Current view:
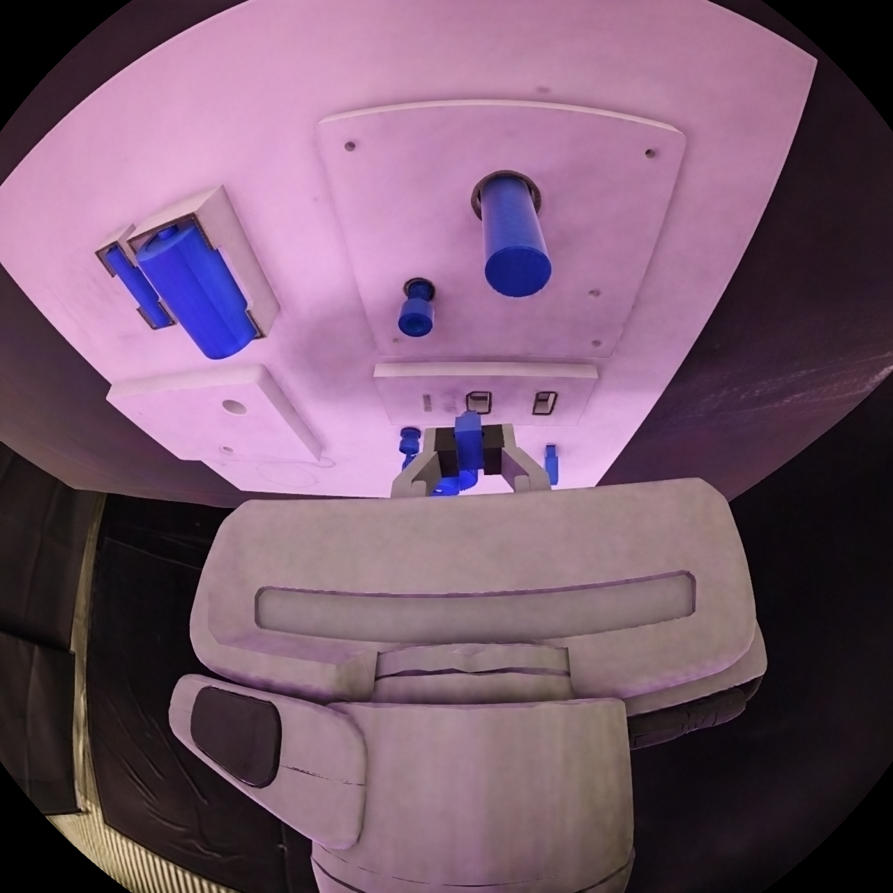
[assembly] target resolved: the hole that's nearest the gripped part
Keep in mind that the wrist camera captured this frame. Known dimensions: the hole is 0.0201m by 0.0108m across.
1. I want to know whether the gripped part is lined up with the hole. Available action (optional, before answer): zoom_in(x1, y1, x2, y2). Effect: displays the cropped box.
zoom_in(390, 340, 530, 480)
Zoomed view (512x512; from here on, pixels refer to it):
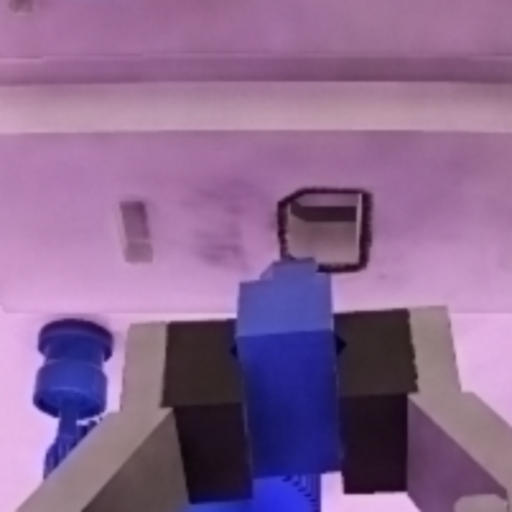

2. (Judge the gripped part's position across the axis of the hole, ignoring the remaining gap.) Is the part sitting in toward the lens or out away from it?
in

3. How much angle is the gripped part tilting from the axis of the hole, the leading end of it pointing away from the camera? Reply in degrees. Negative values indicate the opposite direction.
32

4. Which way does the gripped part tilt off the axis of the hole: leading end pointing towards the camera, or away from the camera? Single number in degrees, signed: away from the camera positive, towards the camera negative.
32

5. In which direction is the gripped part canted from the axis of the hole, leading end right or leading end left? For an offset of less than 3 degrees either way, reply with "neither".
neither

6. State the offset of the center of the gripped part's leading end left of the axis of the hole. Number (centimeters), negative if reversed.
0.47

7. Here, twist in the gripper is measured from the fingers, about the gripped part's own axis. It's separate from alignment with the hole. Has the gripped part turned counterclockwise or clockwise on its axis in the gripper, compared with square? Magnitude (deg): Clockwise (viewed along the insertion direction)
counterclockwise, 2 degrees
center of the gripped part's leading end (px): (292, 311)
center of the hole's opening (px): (324, 232)
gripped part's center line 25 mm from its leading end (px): (293, 404)
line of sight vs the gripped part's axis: 28 degrees
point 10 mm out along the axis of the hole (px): (324, 288)
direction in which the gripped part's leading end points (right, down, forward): [0.05, -0.51, 0.86]

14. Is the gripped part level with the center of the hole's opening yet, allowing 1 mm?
no
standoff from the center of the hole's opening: 1.81 cm
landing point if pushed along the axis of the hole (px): (293, 205)
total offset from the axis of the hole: 0.84 cm
